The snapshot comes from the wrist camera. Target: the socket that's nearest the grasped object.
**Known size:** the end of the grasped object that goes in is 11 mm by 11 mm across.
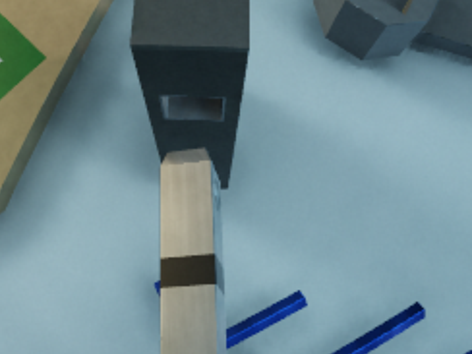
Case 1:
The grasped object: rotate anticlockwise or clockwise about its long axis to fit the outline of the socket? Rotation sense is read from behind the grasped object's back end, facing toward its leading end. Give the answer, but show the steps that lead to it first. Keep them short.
Across its leading end, its midline runs from (169, 160) to (211, 155)
Matched to the socket, that would run from (168, 158) to (211, 157)
So it's rolled about 11° anticlockwise
Answer: clockwise
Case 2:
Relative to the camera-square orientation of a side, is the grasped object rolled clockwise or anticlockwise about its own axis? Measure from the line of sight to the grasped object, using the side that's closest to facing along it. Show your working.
Across its leading end, its midline runs from (169, 160) to (211, 155)
Square to the camera, that would run from (168, 158) to (211, 157)
So it's rolled about 11° anticlockwise
Answer: anticlockwise
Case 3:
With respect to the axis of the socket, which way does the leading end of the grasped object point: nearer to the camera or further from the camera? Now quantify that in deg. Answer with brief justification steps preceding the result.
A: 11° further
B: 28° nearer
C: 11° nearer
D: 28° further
If it were straight, the grasped object would be seen about 73° from end-on
It's seen about 62° from end-on
Its back end leans 73 - 62 = 11° nearer to the camera, so its leading end points further from the camera
Answer: A
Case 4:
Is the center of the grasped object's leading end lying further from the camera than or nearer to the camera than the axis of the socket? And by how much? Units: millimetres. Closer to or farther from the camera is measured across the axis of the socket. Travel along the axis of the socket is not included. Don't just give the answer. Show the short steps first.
Leading end at (190, 158), socket at (192, 108)
Gap along the axis ≈ 10.6 mm
Pushed straight in, it lands at (192, 112)
Its miss has a component of 4.2 px further from the camera
Scale that way ≈ 1.7 px/mm
Offset = 4.2 / 1.7 = 2.5 mm
Answer: further, 2.5 mm
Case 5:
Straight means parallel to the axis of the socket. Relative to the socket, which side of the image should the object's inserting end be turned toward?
Right
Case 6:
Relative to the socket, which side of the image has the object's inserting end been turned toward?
Left
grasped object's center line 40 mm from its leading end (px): (194, 342)
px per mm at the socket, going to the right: 4.6
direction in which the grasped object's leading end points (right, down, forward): [-0.01, -0.93, 0.37]
